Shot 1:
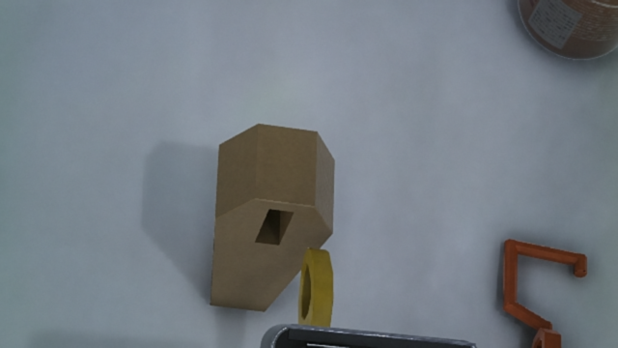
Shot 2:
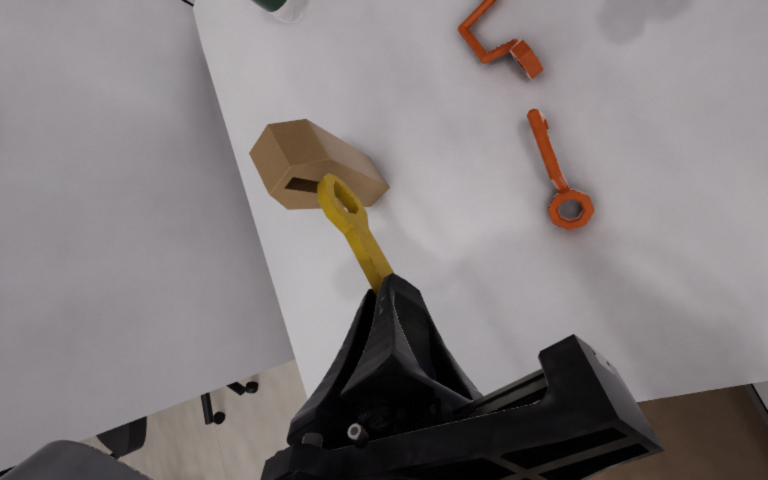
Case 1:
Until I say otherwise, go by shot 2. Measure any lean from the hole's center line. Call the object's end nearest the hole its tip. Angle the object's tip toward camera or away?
toward
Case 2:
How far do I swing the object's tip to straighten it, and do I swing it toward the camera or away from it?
3.4°, toward the camera
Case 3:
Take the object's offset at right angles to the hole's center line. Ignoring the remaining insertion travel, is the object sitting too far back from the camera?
No.
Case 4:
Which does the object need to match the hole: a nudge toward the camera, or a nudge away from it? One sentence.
It needs a nudge away from the camera.
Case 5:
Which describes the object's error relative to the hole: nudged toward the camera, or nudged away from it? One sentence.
It's nudged toward the camera.
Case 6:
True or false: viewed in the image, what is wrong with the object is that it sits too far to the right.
True
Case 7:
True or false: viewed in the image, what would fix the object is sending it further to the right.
False
